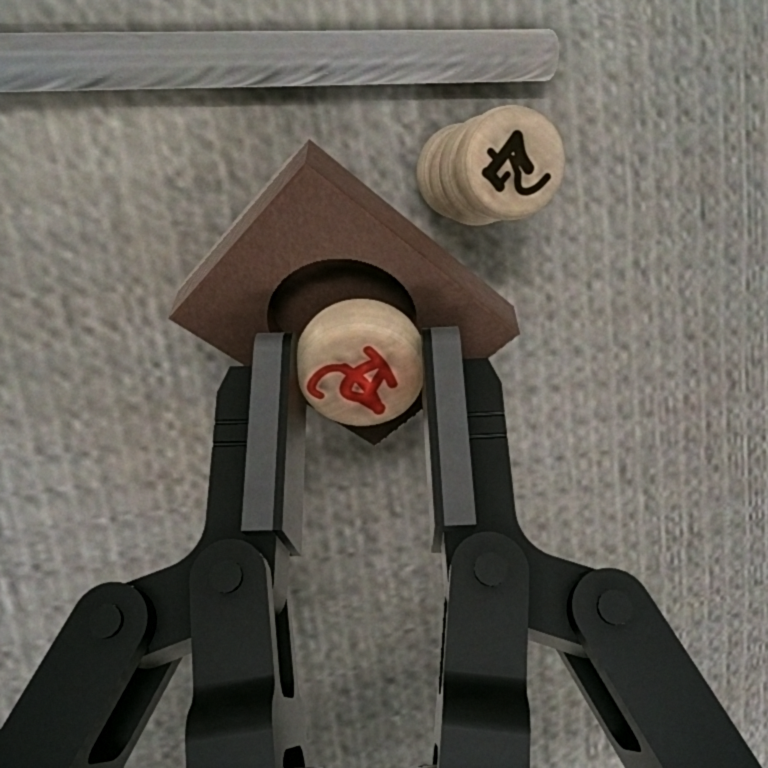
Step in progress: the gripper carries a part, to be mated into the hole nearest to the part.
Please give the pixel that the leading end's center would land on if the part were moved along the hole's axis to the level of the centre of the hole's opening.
[362, 329]

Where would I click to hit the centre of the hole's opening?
[342, 322]

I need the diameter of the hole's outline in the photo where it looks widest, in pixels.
150

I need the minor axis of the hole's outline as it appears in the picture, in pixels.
119

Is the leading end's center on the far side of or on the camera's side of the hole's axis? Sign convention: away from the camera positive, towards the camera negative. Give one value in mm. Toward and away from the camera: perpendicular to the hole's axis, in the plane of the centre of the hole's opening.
1

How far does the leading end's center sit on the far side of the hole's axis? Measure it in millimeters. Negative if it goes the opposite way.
1

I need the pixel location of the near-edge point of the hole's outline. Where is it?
[344, 258]

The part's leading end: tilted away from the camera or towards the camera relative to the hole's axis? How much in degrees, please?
5° away

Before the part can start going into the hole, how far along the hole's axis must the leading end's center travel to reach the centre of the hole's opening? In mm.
6 mm

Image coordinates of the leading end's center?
[361, 347]

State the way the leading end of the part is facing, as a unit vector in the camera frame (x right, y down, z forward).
[0.00, -0.60, 0.80]

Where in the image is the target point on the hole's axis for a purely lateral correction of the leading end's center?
[340, 340]

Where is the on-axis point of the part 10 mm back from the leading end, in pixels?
[360, 377]

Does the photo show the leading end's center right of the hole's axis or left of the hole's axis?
right
